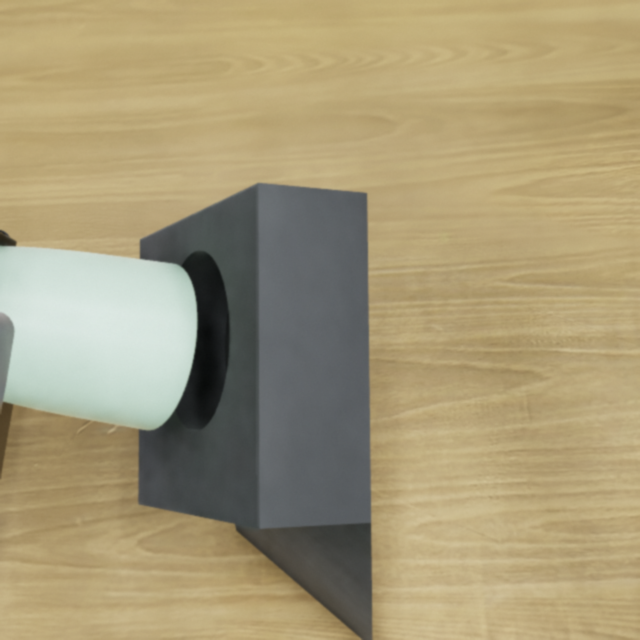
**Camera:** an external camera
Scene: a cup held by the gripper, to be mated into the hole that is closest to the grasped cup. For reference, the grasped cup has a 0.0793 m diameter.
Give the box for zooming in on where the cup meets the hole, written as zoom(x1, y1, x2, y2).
zoom(0, 160, 340, 500)
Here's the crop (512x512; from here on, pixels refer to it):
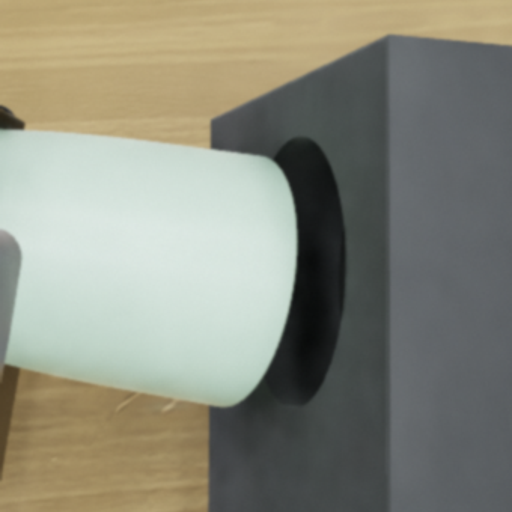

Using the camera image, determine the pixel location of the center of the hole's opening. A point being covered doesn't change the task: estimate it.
(294, 271)

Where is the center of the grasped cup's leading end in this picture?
(240, 280)

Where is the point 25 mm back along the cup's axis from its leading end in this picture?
(164, 268)

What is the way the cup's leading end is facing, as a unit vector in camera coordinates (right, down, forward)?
[0.85, 0.16, 0.51]

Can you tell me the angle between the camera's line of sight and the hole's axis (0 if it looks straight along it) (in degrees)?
70

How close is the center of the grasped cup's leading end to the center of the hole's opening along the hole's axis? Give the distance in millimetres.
8.2 mm

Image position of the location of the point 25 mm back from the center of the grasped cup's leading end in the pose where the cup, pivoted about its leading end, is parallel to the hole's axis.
(161, 278)

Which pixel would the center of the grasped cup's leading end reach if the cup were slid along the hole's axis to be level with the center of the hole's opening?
(266, 281)

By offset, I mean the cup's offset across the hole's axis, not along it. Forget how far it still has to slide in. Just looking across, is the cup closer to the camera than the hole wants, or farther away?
farther away

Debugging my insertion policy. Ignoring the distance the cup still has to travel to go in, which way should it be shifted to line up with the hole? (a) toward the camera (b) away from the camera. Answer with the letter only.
a

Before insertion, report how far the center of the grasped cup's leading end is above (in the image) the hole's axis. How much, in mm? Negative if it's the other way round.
-3.1

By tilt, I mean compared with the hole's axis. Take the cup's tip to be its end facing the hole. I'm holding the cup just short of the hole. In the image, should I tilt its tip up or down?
Up

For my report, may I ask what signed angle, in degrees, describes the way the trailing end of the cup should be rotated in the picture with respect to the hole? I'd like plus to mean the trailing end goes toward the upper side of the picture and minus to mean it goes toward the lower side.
-7°

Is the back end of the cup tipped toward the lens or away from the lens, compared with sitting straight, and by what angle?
Toward the lens, 5°

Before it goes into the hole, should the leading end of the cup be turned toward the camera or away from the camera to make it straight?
toward

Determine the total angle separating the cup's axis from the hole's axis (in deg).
8
